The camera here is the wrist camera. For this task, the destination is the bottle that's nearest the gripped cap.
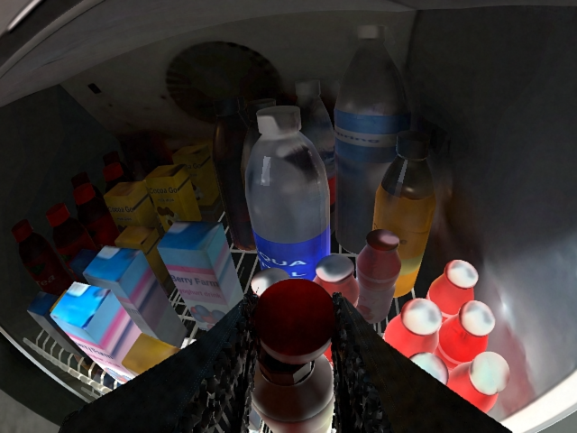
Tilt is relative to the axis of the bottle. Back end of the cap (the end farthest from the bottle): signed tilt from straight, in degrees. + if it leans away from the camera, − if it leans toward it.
-19°

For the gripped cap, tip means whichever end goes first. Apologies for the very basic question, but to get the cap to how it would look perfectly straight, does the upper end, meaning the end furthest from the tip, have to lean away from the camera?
Yes

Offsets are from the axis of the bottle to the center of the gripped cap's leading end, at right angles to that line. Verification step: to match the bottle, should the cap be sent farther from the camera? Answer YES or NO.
NO

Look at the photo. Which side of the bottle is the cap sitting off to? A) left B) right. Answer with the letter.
B

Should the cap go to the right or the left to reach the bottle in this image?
The left

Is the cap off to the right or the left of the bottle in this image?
The right
